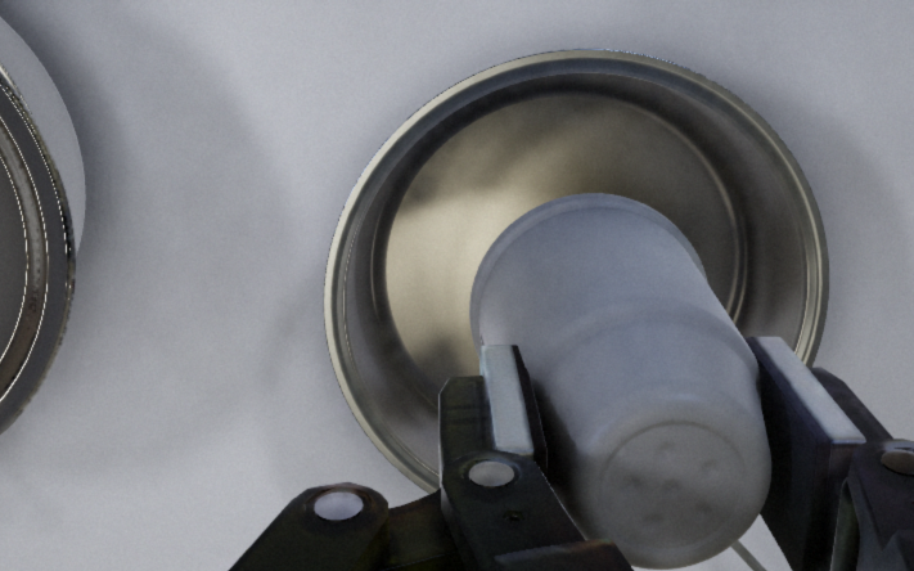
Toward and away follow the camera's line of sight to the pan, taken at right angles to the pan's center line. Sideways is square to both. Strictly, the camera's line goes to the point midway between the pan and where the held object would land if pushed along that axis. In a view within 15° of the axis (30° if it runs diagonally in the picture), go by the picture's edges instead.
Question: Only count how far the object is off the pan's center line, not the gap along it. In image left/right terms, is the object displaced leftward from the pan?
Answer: No
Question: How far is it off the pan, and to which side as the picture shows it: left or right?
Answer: 1.8 mm to the right
